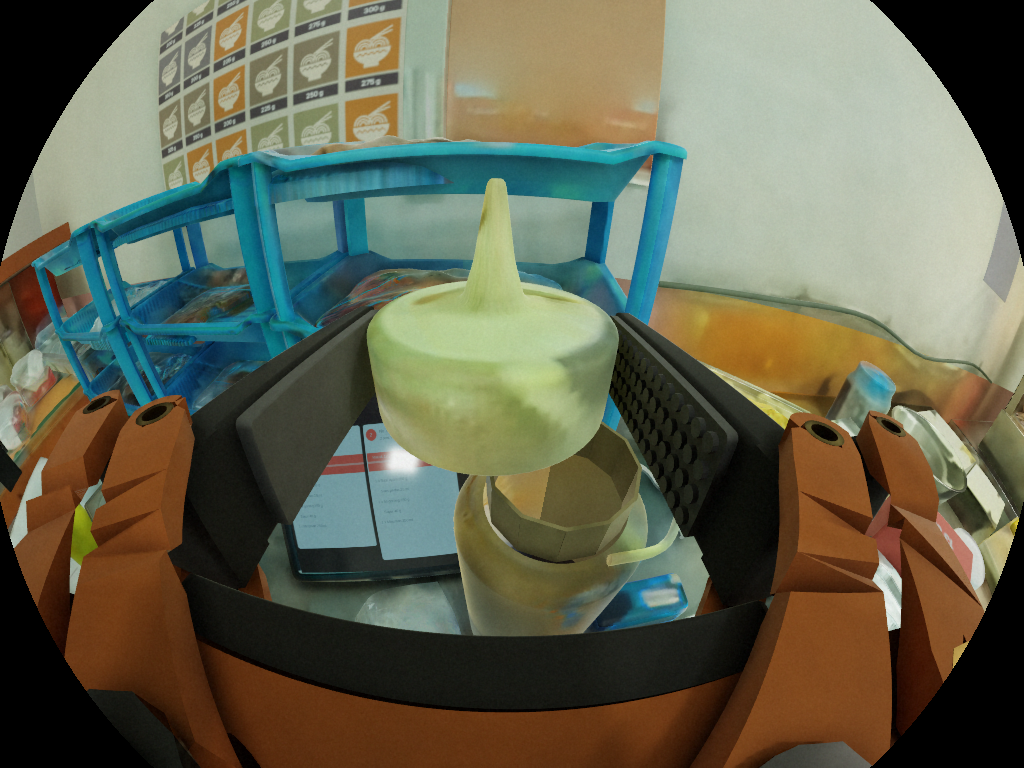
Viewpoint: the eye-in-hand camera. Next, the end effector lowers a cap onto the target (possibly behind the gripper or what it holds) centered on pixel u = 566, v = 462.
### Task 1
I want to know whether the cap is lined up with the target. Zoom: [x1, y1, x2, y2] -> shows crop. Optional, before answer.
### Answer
[200, 180, 710, 690]
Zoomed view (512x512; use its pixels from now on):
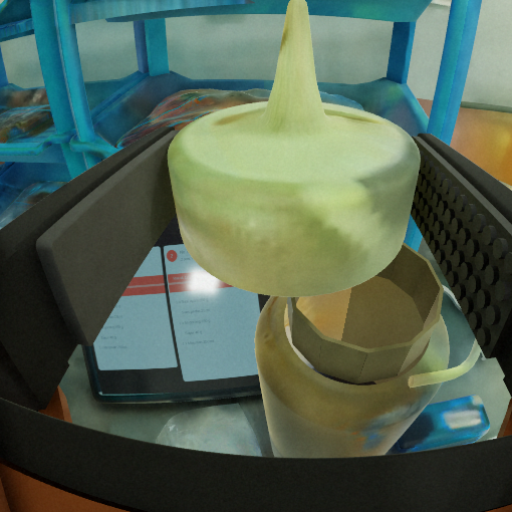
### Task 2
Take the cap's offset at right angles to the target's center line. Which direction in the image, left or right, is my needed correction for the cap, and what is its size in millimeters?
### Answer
Right, 26.4 mm
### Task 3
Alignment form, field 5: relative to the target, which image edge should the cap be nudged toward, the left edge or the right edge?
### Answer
Right edge
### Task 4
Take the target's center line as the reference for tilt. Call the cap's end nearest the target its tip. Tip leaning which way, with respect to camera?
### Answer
Toward the camera.
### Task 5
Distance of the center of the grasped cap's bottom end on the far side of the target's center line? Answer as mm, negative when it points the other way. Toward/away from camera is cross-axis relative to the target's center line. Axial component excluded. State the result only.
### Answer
-7.4
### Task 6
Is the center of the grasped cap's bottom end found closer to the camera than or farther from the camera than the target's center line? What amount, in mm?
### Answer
Closer, 7.4 mm
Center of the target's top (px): (367, 283)
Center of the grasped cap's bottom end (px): (293, 216)
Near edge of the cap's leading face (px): (268, 297)
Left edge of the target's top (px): (288, 273)
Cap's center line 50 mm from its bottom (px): (296, 37)
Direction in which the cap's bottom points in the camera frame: [-0.04, 0.85, 0.53]
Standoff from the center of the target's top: 32.9 mm
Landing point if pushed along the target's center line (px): (292, 290)
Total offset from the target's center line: 27.4 mm
